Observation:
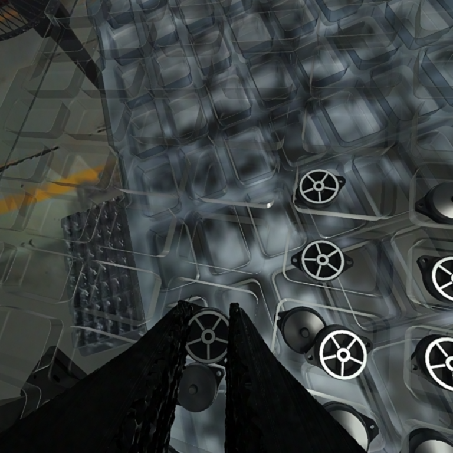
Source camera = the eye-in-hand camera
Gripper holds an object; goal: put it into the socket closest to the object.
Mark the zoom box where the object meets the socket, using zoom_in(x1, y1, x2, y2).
zoom_in(100, 203, 350, 453)
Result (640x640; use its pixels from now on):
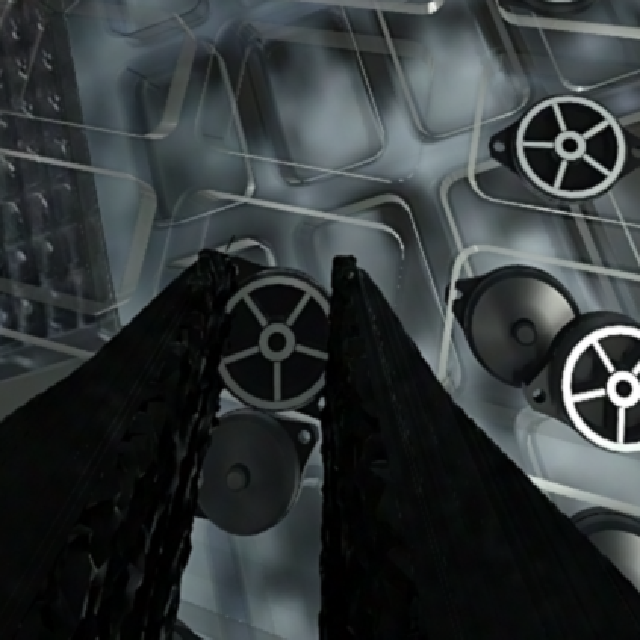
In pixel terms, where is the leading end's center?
(277,333)
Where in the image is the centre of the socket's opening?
(275,281)
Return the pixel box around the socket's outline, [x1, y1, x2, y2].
[147, 182, 409, 395]
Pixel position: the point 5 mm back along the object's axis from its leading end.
(277,339)
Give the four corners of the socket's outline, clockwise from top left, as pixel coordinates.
(183,182), (409,227), (382,395), (147,333)
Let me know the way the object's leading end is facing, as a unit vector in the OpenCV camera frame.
[-0.05, 0.21, 0.98]
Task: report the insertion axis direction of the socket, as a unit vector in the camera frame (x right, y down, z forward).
[0.22, 0.27, 0.94]
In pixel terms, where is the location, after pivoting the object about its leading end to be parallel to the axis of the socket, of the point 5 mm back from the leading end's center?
(267,337)
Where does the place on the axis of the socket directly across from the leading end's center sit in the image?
(250,284)
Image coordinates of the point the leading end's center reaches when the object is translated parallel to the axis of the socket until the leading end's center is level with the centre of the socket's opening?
(300,324)
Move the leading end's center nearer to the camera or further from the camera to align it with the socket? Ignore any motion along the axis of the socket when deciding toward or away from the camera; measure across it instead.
Further
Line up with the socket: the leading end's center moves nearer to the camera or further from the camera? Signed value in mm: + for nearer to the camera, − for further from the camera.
-2.7
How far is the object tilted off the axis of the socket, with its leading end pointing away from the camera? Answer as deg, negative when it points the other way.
14
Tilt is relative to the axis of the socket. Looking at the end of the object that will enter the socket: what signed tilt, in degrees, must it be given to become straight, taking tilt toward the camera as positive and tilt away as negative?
14°
